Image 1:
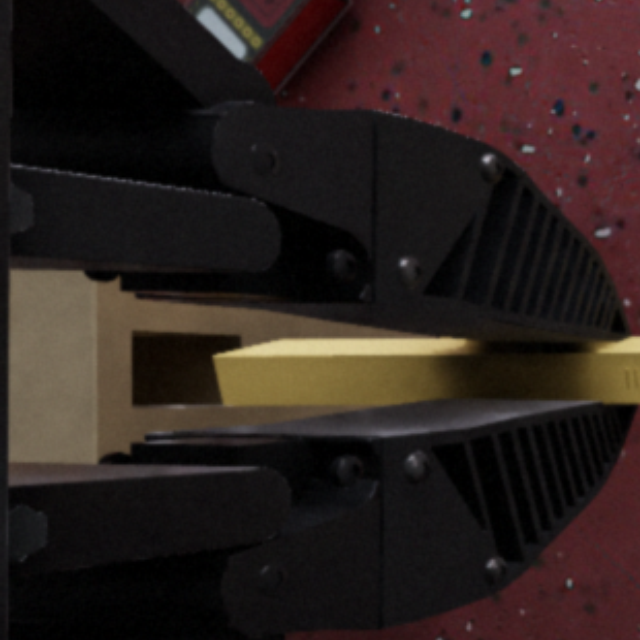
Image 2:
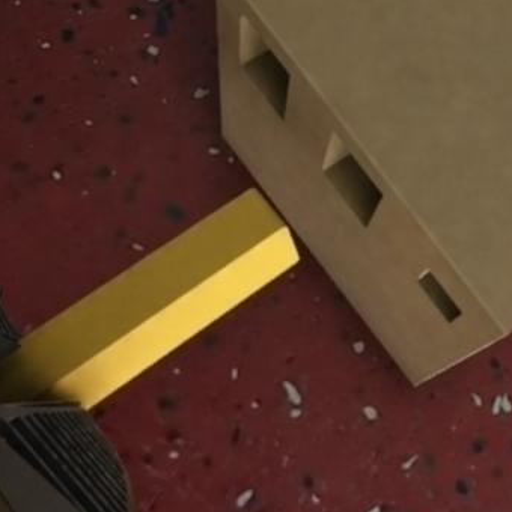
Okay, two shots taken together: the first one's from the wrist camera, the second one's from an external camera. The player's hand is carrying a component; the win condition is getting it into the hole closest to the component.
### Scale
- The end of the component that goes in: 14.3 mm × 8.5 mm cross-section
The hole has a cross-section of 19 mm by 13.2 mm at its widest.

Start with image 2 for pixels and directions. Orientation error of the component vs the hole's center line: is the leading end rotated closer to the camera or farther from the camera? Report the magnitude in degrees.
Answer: 5° closer

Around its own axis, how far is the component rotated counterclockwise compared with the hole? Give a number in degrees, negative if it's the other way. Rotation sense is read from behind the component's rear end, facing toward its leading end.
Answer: 13

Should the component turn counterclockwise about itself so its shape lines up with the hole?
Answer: no

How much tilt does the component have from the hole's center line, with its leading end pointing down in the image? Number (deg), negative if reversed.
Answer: -1

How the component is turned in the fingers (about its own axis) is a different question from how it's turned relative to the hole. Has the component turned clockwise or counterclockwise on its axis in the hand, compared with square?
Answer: counterclockwise

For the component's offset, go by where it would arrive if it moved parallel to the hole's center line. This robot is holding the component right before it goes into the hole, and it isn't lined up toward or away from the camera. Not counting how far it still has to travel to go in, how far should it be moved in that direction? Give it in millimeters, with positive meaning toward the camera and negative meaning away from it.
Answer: -1.6 mm

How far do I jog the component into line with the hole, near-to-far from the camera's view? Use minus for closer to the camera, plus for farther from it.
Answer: +1.6 mm

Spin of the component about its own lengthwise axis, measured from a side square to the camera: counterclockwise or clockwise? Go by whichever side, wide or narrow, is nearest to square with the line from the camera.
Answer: counterclockwise
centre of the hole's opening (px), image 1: (189, 370)
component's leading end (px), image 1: (251, 371)
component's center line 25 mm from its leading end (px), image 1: (389, 370)
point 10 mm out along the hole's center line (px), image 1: (238, 369)
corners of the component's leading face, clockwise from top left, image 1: (208, 356), (280, 339), (289, 385), (219, 405)
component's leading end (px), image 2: (278, 224)
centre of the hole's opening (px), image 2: (350, 182)
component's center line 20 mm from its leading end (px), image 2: (168, 299)
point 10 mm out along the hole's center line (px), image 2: (301, 214)
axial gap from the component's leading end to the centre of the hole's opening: 14.4 mm
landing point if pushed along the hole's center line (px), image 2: (350, 177)
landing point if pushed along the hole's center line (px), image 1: (179, 372)

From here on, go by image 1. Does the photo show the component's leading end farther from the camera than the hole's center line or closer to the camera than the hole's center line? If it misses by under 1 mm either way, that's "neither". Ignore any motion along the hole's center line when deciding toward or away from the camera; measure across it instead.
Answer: closer

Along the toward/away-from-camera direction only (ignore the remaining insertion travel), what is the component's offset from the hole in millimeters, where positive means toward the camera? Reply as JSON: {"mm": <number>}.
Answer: {"mm": 1.7}
